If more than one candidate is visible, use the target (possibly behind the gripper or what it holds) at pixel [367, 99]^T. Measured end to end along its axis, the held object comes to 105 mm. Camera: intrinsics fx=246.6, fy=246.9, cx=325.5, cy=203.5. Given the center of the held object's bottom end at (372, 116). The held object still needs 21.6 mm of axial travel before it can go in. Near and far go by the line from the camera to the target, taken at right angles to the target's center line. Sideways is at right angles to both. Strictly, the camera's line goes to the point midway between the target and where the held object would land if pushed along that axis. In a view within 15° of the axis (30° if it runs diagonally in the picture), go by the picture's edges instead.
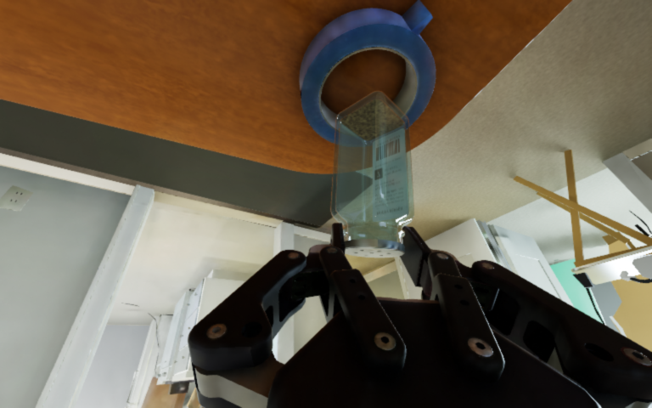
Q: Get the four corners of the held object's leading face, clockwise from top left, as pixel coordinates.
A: (334, 114), (379, 86), (410, 118), (366, 138)
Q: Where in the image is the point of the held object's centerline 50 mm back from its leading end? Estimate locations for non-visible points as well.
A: (371, 174)
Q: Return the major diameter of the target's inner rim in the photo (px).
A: 99 px
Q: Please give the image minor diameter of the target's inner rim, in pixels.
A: 80 px
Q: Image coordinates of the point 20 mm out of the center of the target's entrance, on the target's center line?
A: (371, 114)
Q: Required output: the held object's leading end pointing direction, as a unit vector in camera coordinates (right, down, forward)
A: [0.07, -0.94, 0.34]
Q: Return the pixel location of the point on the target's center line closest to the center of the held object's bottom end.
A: (372, 115)
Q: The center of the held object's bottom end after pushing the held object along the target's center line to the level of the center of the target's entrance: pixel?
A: (367, 99)
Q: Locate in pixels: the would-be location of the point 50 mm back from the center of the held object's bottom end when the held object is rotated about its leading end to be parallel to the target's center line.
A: (386, 163)
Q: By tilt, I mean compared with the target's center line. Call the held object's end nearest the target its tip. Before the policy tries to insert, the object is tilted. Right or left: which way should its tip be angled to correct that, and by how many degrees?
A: Left, 13.0 degrees
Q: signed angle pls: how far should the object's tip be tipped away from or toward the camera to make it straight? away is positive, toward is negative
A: +10.3°
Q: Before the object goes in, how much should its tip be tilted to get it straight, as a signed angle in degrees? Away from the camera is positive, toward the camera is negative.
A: +10.3°
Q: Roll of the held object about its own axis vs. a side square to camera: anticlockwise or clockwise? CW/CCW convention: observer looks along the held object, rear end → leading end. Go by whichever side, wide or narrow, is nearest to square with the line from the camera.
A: Anticlockwise
